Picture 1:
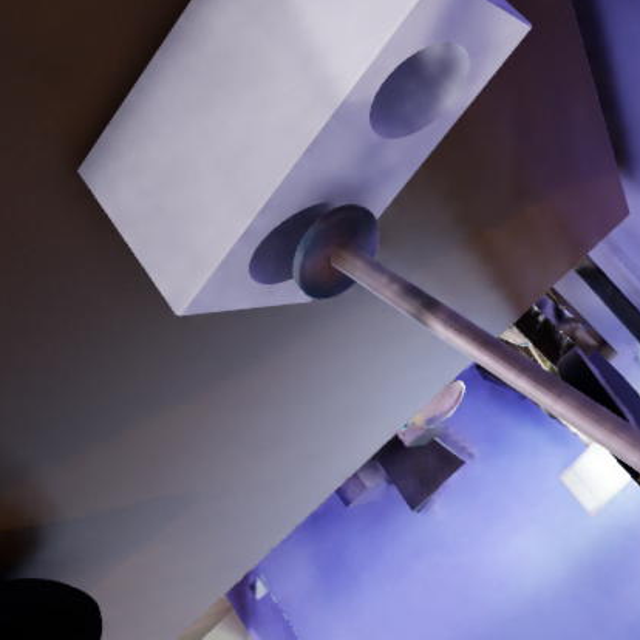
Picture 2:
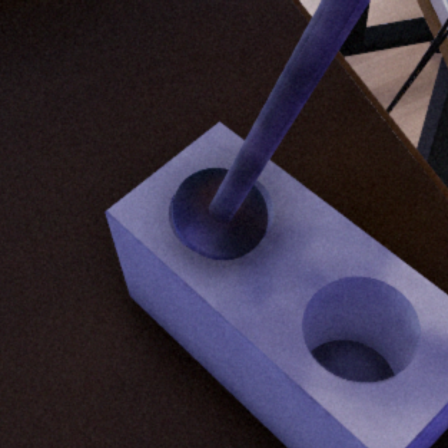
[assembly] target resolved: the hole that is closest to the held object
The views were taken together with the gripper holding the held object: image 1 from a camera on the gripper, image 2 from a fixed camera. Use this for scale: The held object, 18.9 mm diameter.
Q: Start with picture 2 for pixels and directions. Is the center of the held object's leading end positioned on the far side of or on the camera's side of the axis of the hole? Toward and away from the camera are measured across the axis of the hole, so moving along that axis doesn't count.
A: Camera's side

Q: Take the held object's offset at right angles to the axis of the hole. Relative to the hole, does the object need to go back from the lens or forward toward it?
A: Back from the lens, 4 mm.

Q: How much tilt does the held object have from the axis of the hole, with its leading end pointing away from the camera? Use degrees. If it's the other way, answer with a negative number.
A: 11.3

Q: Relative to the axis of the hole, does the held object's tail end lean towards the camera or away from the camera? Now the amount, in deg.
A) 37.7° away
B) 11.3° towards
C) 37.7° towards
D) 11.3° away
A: B

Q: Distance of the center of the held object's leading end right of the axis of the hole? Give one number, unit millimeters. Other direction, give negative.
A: 0
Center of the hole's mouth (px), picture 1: (302,243)
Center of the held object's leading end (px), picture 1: (334,249)
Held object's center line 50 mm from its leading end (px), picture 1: (548,390)
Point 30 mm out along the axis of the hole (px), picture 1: (399,365)
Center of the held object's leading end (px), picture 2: (219,215)
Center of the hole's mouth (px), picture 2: (220,211)
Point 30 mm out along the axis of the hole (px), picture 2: (213,110)
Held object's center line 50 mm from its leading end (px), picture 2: (305,69)
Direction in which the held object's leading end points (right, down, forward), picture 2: [-0.20, 0.34, 0.92]
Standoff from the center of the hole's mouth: 4 mm
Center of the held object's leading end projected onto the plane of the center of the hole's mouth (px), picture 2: (220,227)
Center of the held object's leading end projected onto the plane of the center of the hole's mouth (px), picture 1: (321,233)

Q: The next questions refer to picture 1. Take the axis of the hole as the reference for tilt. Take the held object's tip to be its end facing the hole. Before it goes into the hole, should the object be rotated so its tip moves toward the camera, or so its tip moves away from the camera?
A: It should be rotated so its tip moves toward the camera.
